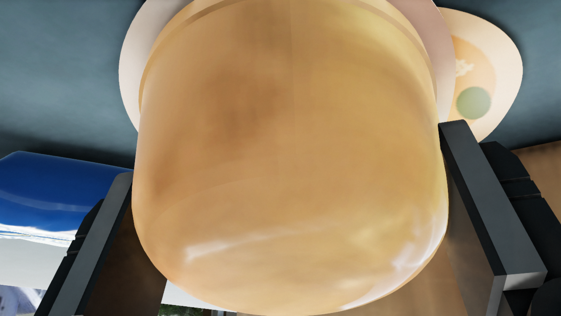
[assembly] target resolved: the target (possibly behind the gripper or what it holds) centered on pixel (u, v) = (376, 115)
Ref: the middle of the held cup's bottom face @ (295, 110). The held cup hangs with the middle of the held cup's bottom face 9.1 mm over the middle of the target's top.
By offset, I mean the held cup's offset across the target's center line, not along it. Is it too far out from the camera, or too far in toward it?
Too far in toward the camera, 22 mm.
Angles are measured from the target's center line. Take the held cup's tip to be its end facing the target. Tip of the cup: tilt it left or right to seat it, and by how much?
Right by 1.9°
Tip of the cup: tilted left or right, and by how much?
Left by 1.9°
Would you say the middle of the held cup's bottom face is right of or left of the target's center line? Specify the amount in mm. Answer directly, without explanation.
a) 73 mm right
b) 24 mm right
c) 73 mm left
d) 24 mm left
d
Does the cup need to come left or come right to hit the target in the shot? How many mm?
Right, 24 mm
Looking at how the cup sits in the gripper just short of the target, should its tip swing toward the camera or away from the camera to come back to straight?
Its tip should swing 11.3° toward the camera.
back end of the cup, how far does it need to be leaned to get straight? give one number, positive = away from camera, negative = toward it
+11.3°
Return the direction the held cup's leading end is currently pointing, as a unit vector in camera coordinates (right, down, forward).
[-0.01, -0.78, 0.63]
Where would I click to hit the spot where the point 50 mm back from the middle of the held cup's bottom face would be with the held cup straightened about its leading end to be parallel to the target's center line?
(303, 300)
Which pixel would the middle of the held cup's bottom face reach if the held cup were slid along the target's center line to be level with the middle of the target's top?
(294, 84)
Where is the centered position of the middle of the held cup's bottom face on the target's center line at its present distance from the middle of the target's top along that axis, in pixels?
(380, 139)
